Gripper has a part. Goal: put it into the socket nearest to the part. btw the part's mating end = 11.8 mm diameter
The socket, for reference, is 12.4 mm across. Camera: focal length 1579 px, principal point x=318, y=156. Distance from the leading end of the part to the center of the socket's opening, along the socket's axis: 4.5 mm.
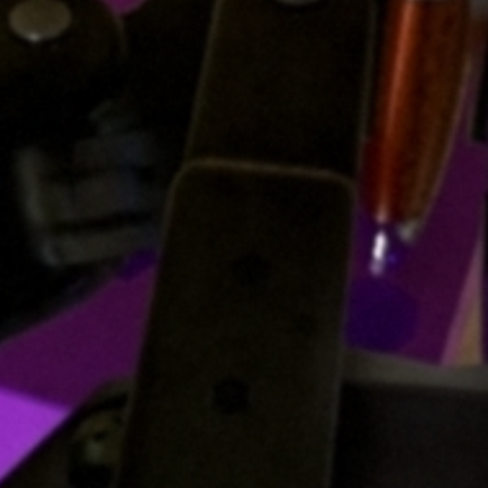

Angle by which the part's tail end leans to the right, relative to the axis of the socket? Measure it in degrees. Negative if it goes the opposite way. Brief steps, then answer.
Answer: Leading end at x=382, y=267
30 mm back along its center line: x=406, y=110
If it were straight, that would be at x=406, y=107
The difference has a component of 0.5 px to the right
At about 8.55 px/mm, that's 0.5 / 8.55 = 0.1 mm
Its tail end leans asin(0.1 / 30) = 0° that way
Final answer: 0
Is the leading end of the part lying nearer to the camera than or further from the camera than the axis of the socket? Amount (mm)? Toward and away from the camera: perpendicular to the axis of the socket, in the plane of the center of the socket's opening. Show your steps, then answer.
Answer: Leading end at x=382, y=267, socket at x=371, y=315
Gap along the axis ≈ 4.5 mm
Pushed straight in, it lands at x=379, y=289
Its miss has a component of 27.5 px further from the camera
Scale that way ≈ 5.99 px/mm
Offset = 27.5 / 5.99 = 4.6 mm
Final answer: further, 4.6 mm
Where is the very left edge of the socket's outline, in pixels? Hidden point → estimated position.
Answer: x=324, y=308
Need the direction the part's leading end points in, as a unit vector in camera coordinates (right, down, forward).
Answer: [-0.06, 0.67, 0.74]
